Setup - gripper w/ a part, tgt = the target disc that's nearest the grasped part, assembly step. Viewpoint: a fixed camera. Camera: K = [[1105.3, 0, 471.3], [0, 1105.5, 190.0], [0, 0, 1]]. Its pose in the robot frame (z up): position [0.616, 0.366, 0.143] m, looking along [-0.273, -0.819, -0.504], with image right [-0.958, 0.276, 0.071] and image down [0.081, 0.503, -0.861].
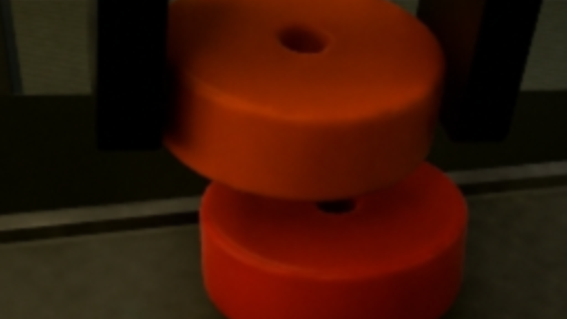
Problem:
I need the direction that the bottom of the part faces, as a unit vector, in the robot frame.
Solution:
[0.09, -0.12, -0.99]
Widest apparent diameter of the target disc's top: 267 px
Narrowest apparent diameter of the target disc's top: 137 px
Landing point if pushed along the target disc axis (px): [295, 198]
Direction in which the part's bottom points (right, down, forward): [-0.19, 0.80, 0.57]
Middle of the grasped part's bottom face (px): [294, 120]
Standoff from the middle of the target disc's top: 1.10 cm
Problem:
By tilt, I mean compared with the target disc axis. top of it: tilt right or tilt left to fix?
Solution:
left
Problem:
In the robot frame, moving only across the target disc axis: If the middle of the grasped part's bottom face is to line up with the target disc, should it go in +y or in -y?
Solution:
+y
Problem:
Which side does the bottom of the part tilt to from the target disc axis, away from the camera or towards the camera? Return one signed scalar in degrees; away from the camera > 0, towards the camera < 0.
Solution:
+6
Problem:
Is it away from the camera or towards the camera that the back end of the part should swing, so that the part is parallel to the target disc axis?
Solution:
Away
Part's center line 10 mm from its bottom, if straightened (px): [293, 44]
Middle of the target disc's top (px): [336, 198]
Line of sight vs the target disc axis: 59°
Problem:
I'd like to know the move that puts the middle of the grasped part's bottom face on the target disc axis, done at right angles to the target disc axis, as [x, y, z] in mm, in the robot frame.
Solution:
[-5.0, 0.8, 0.0]
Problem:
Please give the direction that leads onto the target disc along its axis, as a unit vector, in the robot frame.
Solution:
[0.00, 0.00, -1.00]
